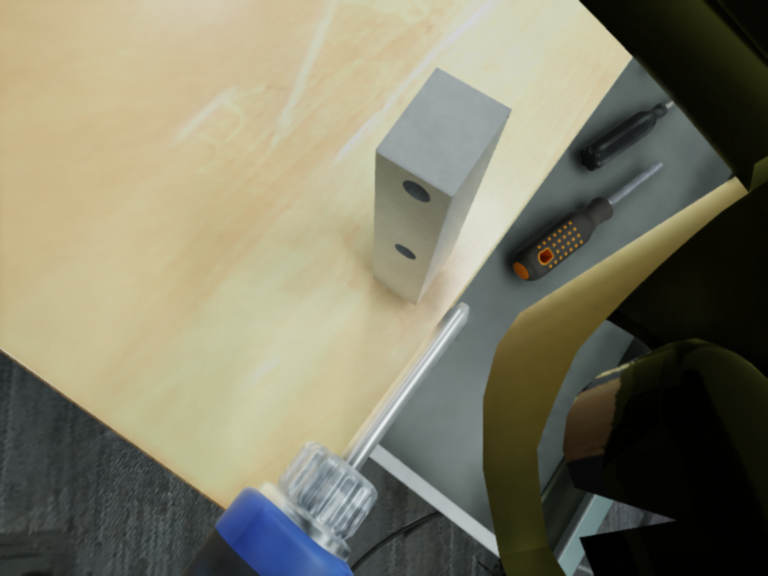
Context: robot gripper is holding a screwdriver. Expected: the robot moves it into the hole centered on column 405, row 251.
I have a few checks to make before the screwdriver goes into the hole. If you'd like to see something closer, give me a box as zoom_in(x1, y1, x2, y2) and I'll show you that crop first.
zoom_in(350, 230, 620, 500)
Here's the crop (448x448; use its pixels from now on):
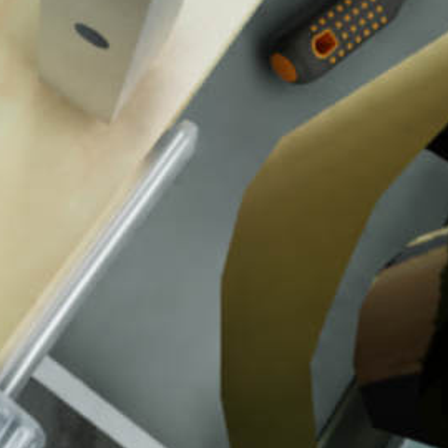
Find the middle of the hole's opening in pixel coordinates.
(91, 36)
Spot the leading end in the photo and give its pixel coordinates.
(191, 125)
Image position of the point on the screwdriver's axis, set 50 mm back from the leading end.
(20, 352)
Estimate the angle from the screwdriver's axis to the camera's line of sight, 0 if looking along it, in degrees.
68°
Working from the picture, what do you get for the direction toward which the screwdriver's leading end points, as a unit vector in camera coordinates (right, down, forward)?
[0.60, -0.73, 0.32]
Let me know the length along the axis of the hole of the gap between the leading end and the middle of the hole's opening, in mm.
3.3 mm
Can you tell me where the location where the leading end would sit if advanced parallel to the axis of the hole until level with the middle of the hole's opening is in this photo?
(200, 110)
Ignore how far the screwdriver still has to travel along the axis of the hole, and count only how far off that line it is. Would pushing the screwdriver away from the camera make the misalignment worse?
Yes
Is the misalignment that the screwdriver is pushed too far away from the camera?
Yes
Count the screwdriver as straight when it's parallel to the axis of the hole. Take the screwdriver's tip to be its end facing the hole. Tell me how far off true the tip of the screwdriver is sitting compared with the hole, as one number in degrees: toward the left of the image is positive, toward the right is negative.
-5°
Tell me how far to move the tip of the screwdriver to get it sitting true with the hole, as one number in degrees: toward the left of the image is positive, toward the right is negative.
5°
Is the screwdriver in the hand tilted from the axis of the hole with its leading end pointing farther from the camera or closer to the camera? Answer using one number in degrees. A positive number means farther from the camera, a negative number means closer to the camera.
5
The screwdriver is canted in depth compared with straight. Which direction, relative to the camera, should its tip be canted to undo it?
Toward the camera
